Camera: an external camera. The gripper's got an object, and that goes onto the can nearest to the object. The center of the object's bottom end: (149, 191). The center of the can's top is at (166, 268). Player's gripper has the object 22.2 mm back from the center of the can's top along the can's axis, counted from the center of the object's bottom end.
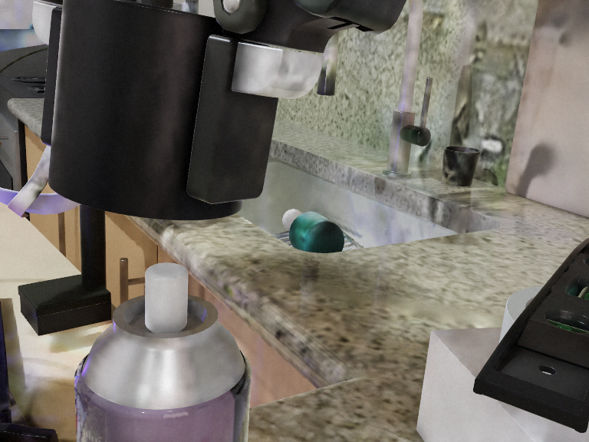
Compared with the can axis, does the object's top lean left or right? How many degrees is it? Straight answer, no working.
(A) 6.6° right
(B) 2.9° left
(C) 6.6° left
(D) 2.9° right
A
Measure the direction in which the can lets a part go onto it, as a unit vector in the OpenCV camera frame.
[-0.07, 0.95, 0.29]
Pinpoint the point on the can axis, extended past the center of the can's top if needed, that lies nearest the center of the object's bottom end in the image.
(167, 193)
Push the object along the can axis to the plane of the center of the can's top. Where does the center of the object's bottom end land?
(148, 267)
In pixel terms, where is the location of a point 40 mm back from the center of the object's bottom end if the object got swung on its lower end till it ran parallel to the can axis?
(149, 39)
